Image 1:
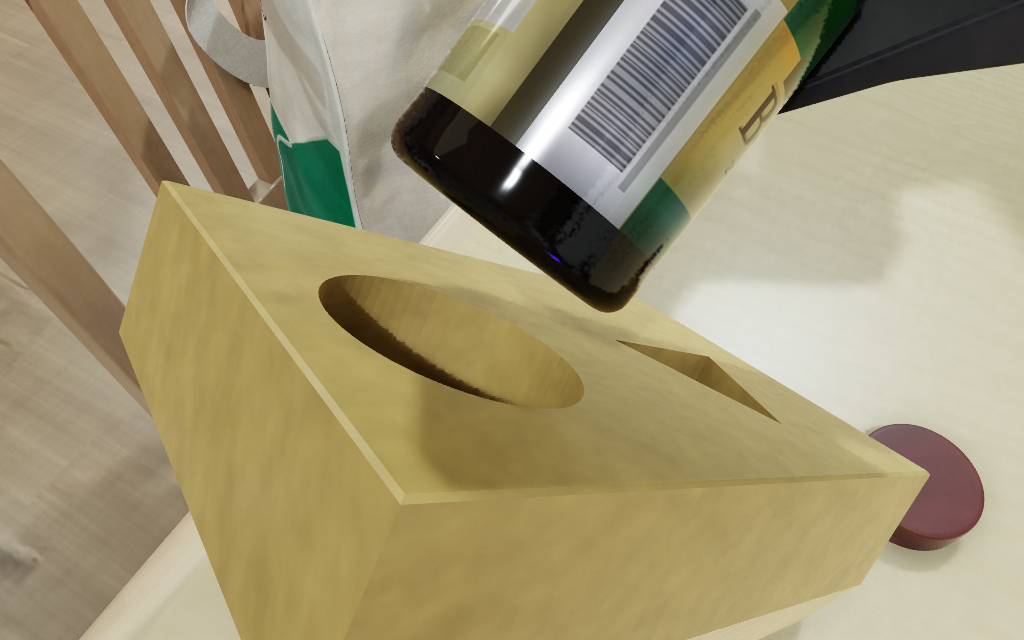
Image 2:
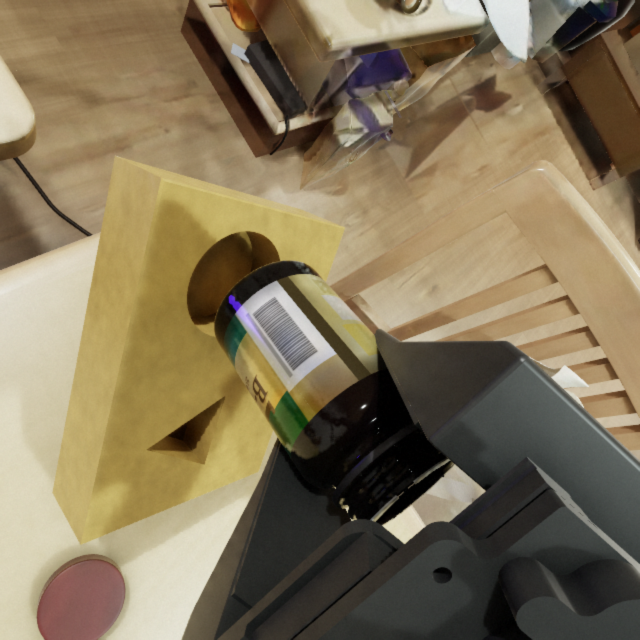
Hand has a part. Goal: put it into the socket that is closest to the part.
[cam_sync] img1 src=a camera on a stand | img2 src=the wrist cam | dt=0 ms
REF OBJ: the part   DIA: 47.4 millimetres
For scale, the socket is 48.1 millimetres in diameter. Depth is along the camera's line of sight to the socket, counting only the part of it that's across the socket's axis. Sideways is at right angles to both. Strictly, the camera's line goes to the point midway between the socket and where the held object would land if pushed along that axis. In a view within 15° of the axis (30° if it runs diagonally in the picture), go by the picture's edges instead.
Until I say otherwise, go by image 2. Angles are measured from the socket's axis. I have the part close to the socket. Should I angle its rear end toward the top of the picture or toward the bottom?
Top
